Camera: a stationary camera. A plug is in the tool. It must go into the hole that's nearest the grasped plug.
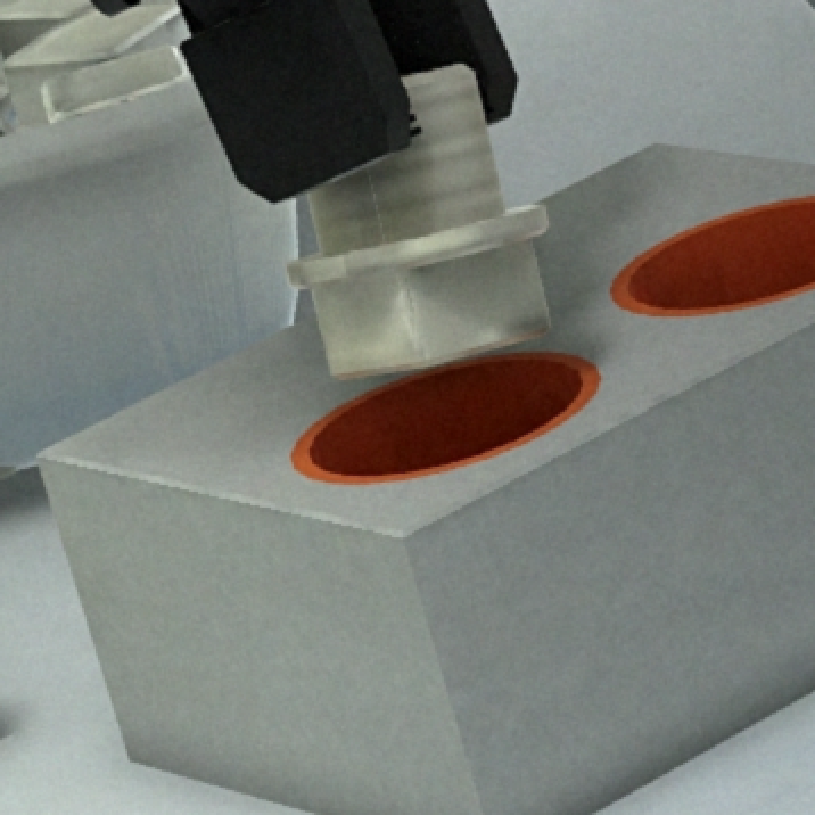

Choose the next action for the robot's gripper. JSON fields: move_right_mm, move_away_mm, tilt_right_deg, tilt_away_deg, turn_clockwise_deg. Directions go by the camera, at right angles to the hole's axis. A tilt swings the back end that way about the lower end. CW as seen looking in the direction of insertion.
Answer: {"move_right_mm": -1.4, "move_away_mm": -0.7, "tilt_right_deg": -3, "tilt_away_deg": -15, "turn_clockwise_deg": 0}
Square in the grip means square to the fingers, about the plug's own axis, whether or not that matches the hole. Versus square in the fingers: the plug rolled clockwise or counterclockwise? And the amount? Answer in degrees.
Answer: clockwise, 30 deg
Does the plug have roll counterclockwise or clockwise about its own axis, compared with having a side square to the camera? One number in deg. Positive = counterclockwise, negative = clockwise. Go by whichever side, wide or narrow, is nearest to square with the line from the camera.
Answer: 35
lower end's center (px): x=442, y=357
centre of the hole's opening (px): x=445, y=417
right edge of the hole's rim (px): x=582, y=377
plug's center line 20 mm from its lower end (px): x=398, y=168
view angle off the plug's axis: 87 deg
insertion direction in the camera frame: [0.28, 0.92, 0.28]
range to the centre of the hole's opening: 72.7 cm
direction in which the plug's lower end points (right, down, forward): [0.23, 0.97, 0.03]
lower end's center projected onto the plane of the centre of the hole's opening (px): x=457, y=411
